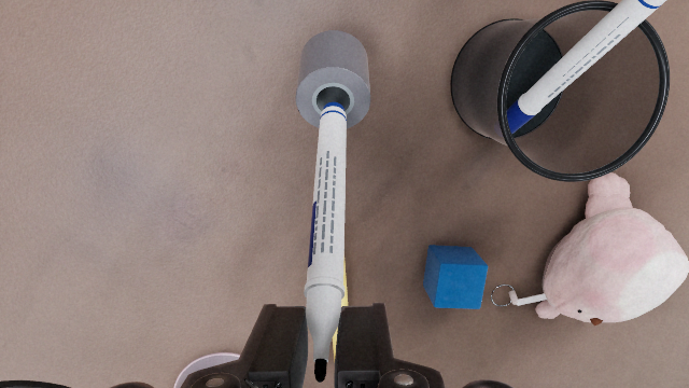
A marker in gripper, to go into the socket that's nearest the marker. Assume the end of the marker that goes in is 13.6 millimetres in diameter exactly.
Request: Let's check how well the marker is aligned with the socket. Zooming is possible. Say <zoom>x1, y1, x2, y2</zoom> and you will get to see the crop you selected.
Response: <zoom>280, 60, 390, 170</zoom>
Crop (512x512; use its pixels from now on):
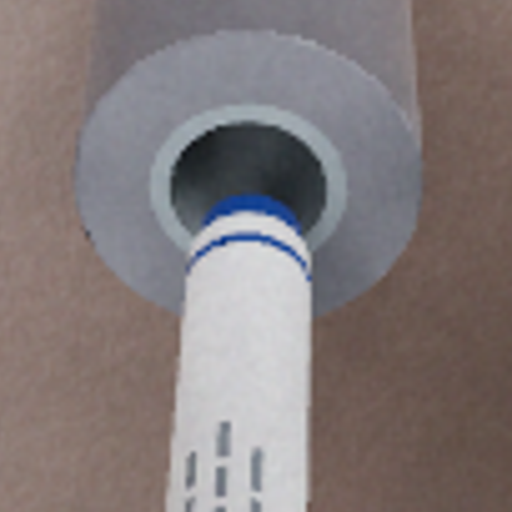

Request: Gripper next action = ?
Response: Tilt the marker's rear end 3.3° toward the camera, pivoting on its leading end. Then guide it straight in.
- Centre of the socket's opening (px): [248, 190]
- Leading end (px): [250, 233]
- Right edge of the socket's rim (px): [327, 192]
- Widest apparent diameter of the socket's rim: 158 px
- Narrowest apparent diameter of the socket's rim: 133 px
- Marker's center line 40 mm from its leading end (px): [238, 484]
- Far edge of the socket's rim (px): [247, 255]
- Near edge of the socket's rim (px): [249, 121]
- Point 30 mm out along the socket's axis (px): [244, 353]
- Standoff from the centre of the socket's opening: 8.1 mm
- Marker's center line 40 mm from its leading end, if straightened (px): [246, 467]
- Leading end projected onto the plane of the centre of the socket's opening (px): [251, 191]
